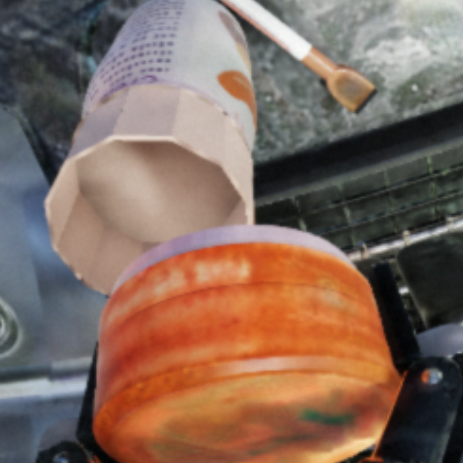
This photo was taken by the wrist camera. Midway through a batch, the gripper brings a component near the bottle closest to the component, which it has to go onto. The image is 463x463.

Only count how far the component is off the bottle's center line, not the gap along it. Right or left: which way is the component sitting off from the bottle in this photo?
right
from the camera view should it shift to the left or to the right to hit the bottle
to the left
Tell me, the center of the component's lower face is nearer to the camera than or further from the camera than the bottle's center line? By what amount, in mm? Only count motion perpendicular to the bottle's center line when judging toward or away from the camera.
Further, 2 mm
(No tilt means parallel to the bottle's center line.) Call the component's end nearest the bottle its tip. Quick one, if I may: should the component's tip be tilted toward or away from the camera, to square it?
Away
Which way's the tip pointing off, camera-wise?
Toward the camera.
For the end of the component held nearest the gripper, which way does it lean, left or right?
right
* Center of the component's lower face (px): [235, 306]
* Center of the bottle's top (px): [148, 229]
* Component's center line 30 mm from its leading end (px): [249, 408]
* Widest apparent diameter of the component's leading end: 251 px
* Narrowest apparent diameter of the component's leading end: 141 px
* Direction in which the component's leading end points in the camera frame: [-0.12, -0.58, 0.81]
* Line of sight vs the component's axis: 56.2 degrees
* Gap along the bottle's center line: 30 mm
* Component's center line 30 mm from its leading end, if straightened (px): [237, 393]
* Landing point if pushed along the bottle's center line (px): [234, 242]
